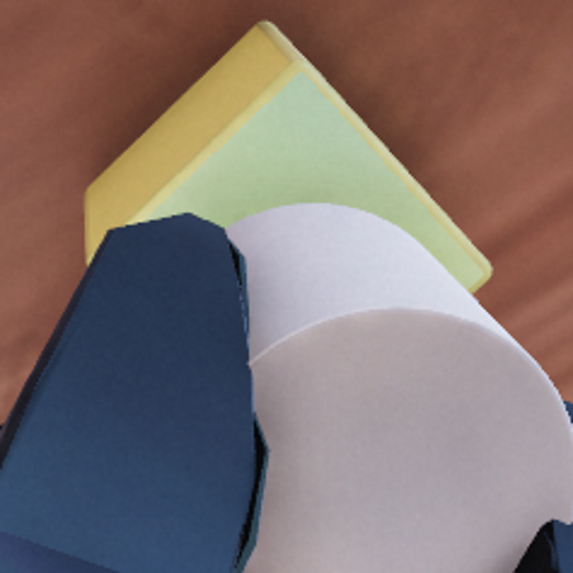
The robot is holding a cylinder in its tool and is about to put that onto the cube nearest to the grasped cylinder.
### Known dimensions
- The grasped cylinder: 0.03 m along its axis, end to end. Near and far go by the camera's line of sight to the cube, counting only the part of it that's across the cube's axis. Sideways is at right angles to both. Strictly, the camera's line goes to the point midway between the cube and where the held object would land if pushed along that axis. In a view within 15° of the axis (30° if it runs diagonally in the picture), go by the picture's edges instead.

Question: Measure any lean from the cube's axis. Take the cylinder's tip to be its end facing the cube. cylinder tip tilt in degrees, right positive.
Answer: -2
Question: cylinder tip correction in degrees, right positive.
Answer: 2
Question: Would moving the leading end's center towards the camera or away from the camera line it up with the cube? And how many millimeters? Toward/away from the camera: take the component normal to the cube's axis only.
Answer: 3 mm towards
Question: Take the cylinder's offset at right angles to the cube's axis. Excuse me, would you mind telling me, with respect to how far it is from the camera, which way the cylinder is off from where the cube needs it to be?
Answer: Too far from the camera
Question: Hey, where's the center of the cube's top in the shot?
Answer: [293, 270]
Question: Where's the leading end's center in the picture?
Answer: [305, 363]
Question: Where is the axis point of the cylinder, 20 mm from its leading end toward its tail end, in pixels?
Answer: [353, 449]
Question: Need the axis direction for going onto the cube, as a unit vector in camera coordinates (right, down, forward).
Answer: [-0.12, -0.38, 0.92]
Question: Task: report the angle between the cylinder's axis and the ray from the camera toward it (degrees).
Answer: 22
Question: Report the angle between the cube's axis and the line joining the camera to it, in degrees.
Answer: 18
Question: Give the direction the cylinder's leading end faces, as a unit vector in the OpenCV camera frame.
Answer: [-0.16, -0.37, 0.91]
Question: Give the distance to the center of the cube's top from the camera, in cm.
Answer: 15.0 cm
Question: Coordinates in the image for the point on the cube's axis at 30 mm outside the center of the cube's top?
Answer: [344, 374]
